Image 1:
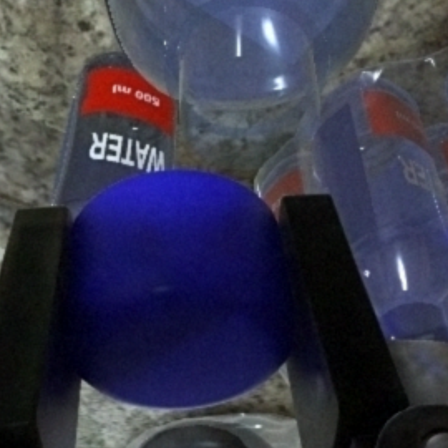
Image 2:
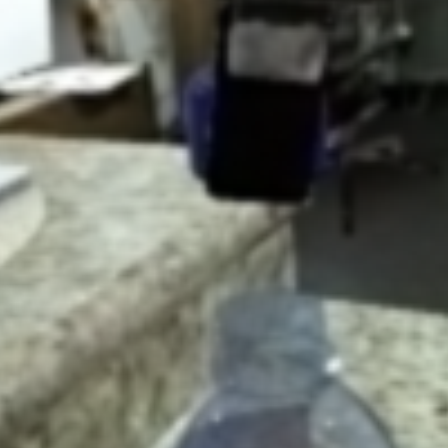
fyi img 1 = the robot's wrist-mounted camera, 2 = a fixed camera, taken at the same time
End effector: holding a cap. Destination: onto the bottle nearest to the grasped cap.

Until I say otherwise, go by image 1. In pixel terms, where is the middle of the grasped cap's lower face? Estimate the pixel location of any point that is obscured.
(175, 247)
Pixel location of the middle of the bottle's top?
(248, 117)
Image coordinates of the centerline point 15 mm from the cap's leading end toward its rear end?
(180, 331)
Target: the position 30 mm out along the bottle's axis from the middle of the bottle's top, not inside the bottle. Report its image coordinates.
(256, 246)
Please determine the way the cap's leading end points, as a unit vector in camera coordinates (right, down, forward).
[-0.07, -0.74, 0.67]
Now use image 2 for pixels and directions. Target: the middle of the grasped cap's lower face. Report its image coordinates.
(258, 163)
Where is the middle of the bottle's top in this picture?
(269, 308)
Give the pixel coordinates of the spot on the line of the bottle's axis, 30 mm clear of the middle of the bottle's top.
(259, 182)
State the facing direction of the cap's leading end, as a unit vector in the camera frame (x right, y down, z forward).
[0.06, 0.79, 0.61]
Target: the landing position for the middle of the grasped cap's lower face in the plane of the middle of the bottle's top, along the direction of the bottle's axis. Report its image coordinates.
(268, 287)
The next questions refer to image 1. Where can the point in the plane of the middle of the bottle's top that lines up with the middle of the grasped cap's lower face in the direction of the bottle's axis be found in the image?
(180, 116)
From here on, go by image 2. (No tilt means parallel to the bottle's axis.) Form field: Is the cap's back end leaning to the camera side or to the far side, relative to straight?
The back end leans 4° to the camera side.
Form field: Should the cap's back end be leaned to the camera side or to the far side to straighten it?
The back end should be leaned 4° to the far side.
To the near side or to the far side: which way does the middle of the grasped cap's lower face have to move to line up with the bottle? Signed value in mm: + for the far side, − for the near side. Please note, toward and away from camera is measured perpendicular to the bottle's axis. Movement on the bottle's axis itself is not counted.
-12.1
